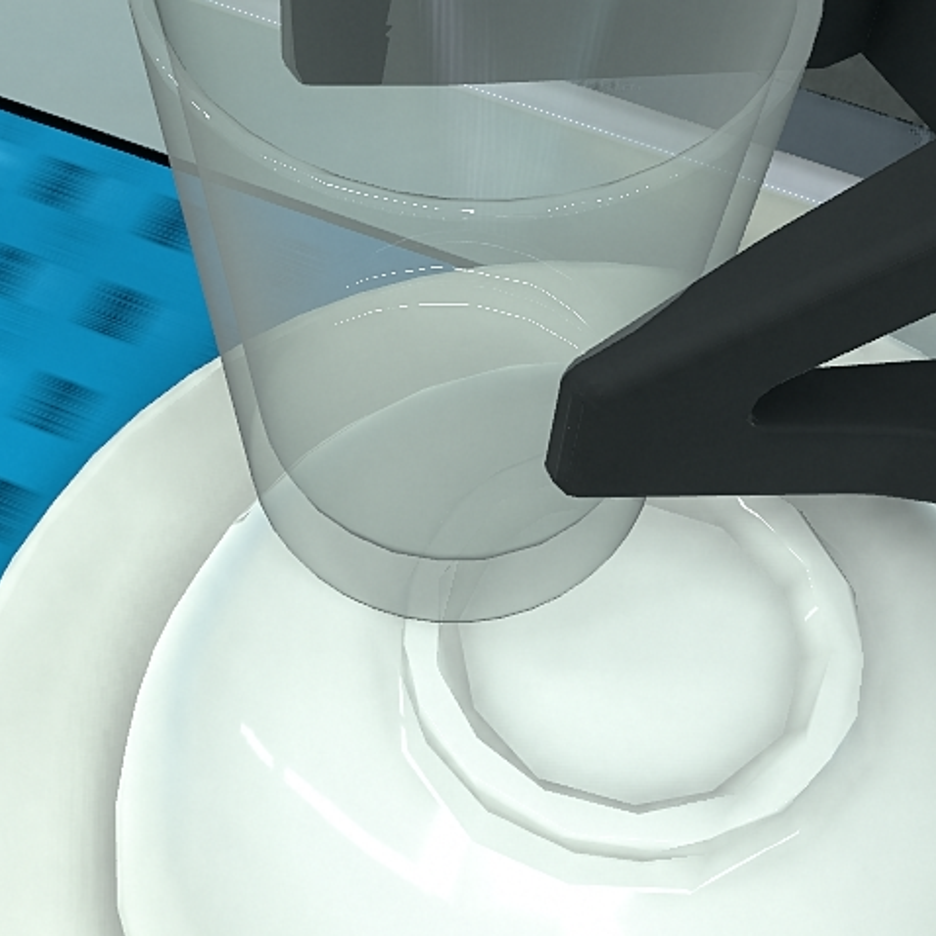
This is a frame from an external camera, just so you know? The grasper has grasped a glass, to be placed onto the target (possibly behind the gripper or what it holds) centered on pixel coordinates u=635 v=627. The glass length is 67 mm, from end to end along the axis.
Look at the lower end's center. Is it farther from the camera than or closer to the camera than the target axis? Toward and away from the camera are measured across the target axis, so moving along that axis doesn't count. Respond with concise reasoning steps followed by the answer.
Lower end at (451, 457), target at (635, 627)
Gap along the axis ≈ 2.7 mm
Pushed straight on, it lands at (450, 471)
Its miss has a component of 130.7 px farther from the camera
Scale that way ≈ 8.54 px/mm
Offset = 130.7 / 8.54 = 15.3 mm
Final answer: farther
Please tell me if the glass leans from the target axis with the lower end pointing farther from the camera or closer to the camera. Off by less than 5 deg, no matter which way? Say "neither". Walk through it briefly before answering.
If it were straight, the glass would be seen about 33° from end-on
It's seen about 32° from end-on
Its back end leans 33 - 32 = 1° closer to the camera, so its lower end points farther from the camera
Final answer: neither
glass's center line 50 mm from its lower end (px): (466, 110)
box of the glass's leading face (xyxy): [258, 302, 644, 629]
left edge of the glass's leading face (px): (260, 432)
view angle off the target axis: 29 deg
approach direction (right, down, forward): [-0.02, 0.50, 0.87]
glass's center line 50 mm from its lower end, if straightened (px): (465, 103)
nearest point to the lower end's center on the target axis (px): (638, 614)
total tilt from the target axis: 1 deg
